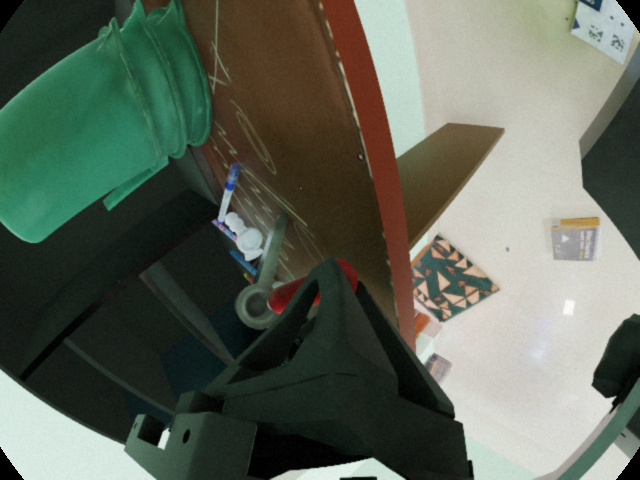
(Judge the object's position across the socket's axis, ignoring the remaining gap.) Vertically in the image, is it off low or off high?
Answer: High
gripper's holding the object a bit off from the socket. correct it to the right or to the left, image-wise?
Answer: to the left
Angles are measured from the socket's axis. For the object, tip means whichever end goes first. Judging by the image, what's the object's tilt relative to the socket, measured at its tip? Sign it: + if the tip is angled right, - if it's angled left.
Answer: -23°
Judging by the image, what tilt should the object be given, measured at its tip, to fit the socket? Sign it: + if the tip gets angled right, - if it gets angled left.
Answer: 23°
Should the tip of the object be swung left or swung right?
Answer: It should be swung right.
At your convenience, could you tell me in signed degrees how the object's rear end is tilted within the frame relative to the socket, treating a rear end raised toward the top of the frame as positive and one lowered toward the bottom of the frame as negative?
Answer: +12°
